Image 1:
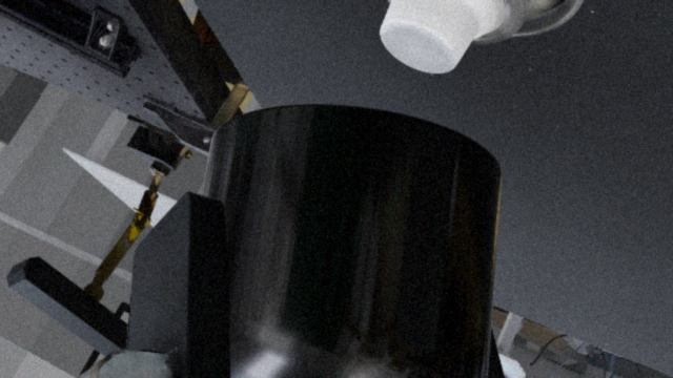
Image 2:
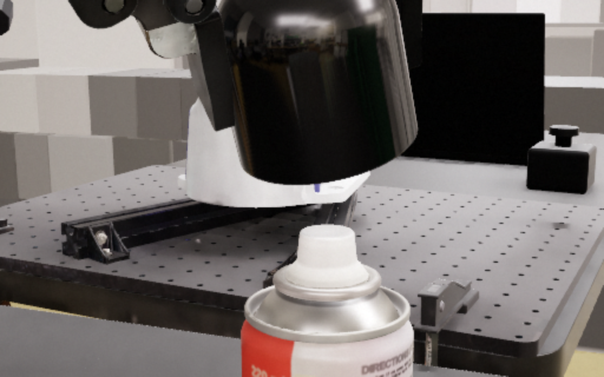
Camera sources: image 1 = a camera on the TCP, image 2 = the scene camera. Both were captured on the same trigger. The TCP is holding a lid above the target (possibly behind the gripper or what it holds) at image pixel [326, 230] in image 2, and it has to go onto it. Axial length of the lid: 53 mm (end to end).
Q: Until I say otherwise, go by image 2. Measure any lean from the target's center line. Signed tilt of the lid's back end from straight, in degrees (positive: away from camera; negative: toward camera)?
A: -16°

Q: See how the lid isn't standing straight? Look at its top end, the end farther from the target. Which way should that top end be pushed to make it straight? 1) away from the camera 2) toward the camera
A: 1

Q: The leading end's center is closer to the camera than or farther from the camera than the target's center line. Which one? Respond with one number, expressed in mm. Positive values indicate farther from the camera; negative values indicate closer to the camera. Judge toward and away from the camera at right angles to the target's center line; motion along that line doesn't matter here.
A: 0

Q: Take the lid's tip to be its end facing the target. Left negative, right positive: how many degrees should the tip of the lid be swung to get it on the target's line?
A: -11°

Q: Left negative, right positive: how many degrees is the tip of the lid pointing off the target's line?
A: 11°
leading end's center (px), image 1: (355, 166)
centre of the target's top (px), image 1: (416, 50)
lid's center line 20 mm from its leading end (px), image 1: (342, 272)
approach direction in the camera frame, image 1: [0.44, -0.85, 0.28]
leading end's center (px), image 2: (327, 141)
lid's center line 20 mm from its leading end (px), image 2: (314, 78)
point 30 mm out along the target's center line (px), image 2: (326, 131)
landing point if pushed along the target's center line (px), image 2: (328, 230)
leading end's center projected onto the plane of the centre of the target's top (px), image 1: (415, 49)

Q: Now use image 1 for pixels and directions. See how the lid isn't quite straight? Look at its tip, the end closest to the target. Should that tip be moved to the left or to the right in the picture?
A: Right

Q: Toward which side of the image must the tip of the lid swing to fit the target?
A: Right
